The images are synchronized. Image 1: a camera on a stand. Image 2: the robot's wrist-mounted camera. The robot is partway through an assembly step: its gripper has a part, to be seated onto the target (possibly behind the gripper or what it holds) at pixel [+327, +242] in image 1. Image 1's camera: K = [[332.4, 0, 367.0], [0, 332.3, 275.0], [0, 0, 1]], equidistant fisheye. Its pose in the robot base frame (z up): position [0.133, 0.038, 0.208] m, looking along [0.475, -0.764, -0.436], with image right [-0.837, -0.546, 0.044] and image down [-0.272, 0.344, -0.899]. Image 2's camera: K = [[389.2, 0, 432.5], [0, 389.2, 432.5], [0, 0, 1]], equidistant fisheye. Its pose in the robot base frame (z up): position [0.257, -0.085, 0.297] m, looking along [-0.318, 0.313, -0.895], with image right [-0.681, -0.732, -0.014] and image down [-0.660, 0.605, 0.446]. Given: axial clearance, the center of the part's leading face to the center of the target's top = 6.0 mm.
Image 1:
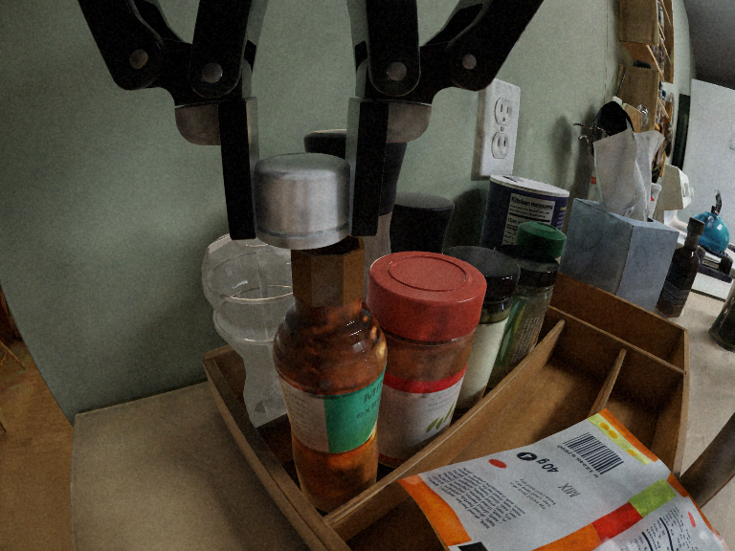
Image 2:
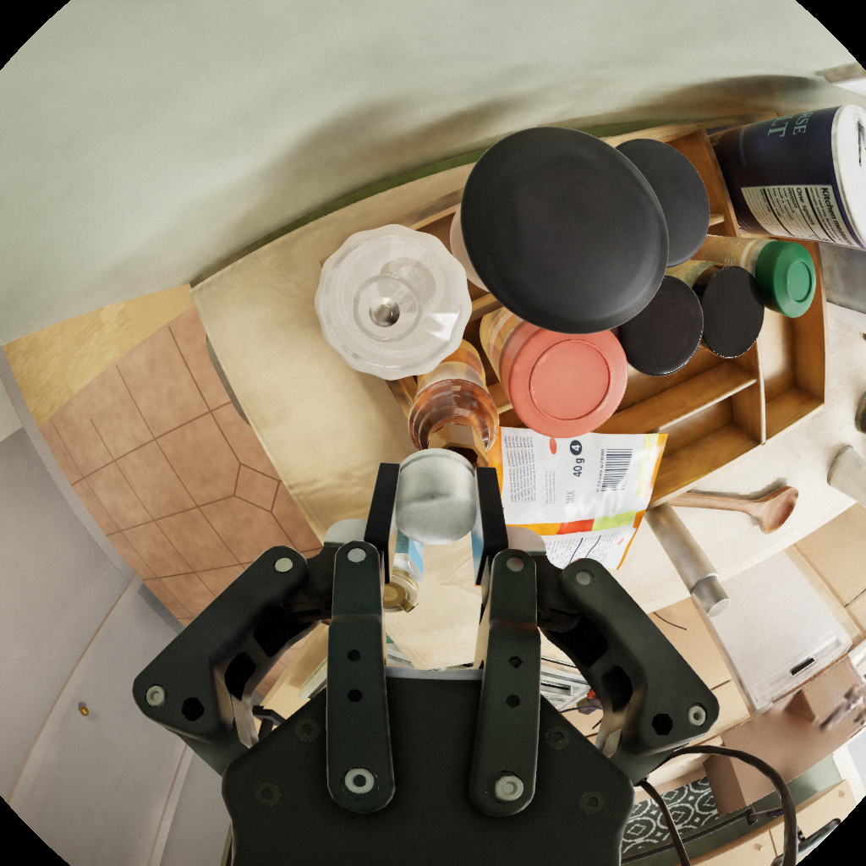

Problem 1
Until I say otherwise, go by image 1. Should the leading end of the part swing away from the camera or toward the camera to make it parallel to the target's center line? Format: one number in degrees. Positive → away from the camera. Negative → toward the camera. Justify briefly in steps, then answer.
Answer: If it were straight, the part would be seen about 72° from end-on
It's seen about 65° from end-on
Its back end leans 72 - 65 = 7° toward the camera, so its leading end points away from the camera
Answer: -7
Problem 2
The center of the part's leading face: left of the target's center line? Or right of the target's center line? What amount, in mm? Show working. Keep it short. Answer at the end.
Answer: Leading end at (302, 226), target at (327, 242)
Gap along the axis ≈ 6.0 mm
Pushed straight on, it lands at (302, 245)
Its miss has a component of 25.0 px left
Scale that way ≈ 3.2 px/mm
Offset = 25.0 / 3.2 = 7.8 mm
Answer: 7.8 mm left
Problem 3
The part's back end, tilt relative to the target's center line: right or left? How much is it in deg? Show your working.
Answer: Leading end at (302, 226)
20 mm back along its center line: (302, 162)
If it were straight, that would be at (301, 160)
The difference has a component of 1.0 px right
At about 3.53 px/mm, that's 1.0 / 3.53 = 0.3 mm
Its back end leans asin(0.3 / 20) = 1° that way, so its leading end points left
Answer: 1° right
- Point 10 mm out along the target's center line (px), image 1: (327, 212)
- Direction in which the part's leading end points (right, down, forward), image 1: [-0.08, 0.84, 0.54]
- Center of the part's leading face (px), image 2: (435, 480)
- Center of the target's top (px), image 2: (457, 470)
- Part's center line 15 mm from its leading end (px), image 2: (435, 509)
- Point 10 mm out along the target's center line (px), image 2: (458, 485)
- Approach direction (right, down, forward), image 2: [0.01, -0.45, 0.90]
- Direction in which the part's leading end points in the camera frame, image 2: [0.01, -0.56, 0.83]
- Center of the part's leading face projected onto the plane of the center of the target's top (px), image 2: (436, 471)
